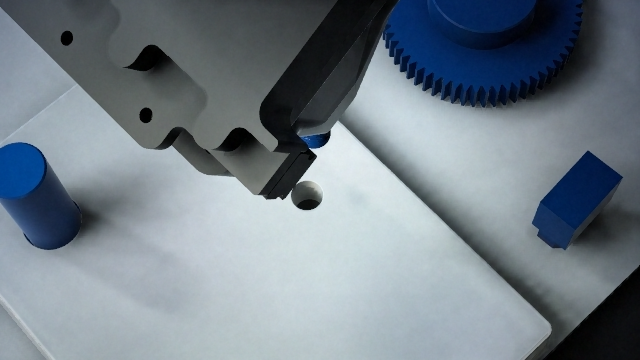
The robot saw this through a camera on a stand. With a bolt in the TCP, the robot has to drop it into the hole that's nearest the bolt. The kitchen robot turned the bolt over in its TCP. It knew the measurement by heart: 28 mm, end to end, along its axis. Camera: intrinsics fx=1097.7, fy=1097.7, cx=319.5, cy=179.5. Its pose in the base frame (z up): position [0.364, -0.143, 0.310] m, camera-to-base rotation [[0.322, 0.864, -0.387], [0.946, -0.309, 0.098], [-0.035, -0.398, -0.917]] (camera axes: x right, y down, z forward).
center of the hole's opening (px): [307, 195]
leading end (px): [314, 134]
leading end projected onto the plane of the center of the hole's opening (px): [319, 185]
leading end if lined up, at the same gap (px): [301, 144]
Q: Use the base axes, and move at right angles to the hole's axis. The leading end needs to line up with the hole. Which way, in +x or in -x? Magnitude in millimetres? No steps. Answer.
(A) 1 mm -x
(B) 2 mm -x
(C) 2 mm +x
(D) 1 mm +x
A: C
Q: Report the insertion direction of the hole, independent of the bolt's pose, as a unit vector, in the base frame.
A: [0.00, 0.00, -1.00]
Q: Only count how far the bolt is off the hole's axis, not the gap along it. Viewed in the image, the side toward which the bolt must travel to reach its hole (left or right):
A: Left
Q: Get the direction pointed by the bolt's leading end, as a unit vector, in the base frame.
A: [0.00, -0.01, -1.00]
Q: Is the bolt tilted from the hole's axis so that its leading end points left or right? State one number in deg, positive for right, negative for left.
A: -1
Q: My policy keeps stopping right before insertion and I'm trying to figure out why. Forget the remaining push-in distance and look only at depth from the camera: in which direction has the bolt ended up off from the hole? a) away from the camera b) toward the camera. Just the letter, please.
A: a
